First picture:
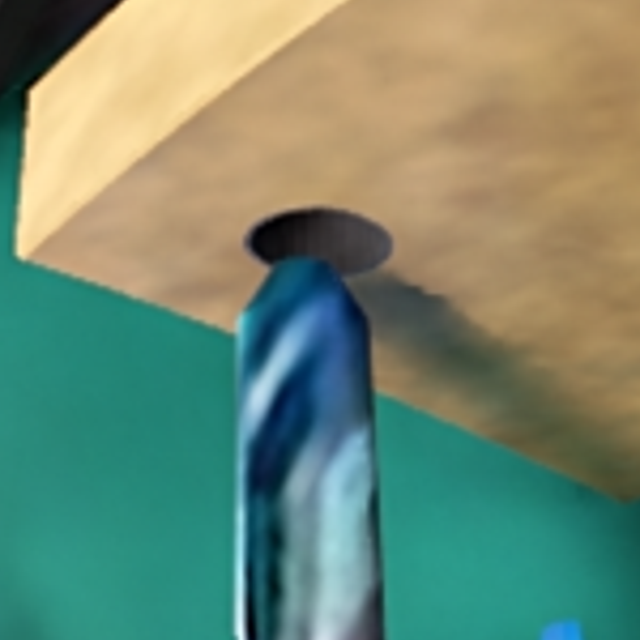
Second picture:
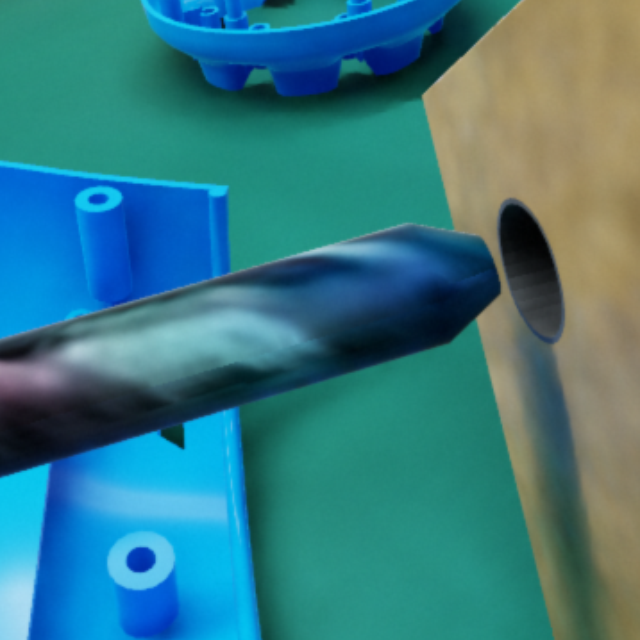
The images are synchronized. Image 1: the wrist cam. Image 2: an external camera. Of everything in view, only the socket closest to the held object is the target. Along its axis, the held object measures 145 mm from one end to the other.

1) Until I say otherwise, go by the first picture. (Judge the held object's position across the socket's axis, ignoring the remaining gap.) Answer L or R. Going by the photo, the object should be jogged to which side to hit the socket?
R

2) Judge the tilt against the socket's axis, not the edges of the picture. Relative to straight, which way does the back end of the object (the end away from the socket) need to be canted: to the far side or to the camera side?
Camera side
